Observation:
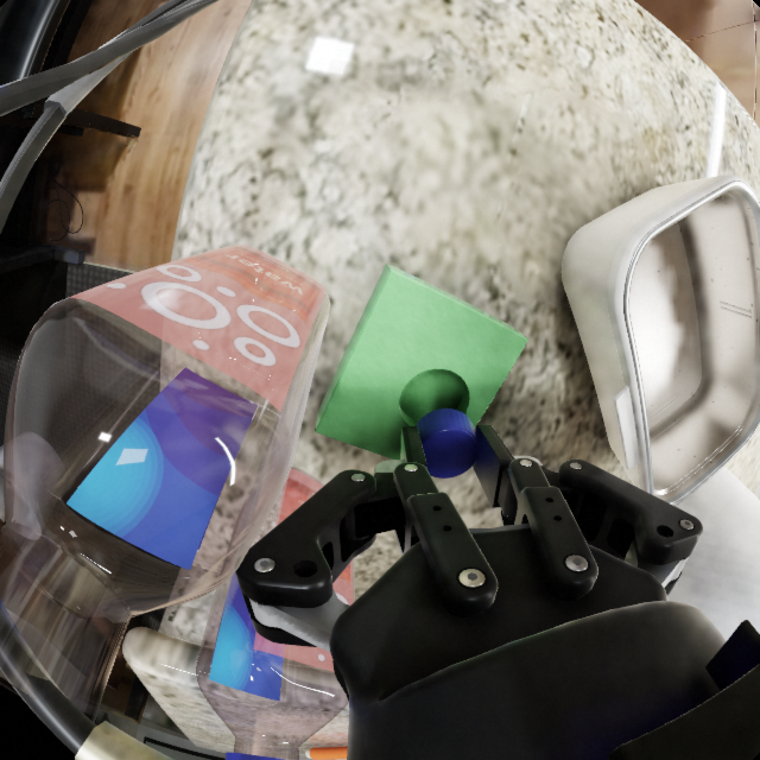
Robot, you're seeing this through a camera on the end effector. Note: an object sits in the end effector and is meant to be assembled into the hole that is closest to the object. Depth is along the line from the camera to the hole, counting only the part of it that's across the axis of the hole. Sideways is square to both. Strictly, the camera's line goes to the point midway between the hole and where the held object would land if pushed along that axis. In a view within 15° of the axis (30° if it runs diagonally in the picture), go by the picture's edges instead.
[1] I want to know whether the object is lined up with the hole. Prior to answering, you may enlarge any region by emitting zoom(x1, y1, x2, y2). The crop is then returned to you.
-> zoom(360, 310, 540, 490)
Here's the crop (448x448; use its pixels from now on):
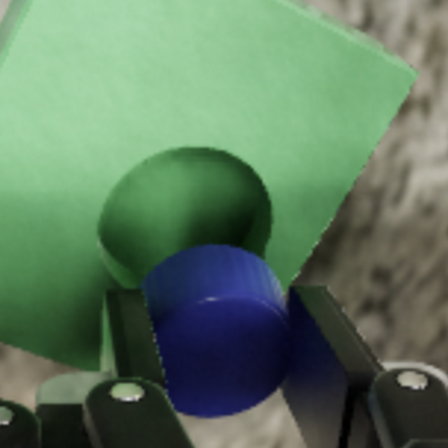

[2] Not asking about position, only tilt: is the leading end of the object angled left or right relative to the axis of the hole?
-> right

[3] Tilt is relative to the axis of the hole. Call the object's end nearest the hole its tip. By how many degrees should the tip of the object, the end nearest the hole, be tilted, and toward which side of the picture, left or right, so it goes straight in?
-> 4° to the left

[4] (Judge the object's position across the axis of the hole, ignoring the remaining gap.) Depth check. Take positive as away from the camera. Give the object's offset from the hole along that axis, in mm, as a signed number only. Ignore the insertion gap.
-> +17.6

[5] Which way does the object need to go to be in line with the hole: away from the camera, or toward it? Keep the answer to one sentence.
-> It needs to go toward the camera.
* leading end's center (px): [207, 311]
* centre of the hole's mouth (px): [186, 228]
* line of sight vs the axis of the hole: 31 degrees
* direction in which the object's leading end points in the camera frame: [0.01, -0.43, 0.90]
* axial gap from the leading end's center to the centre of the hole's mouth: 3.4 mm
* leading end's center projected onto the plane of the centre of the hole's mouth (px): [204, 301]
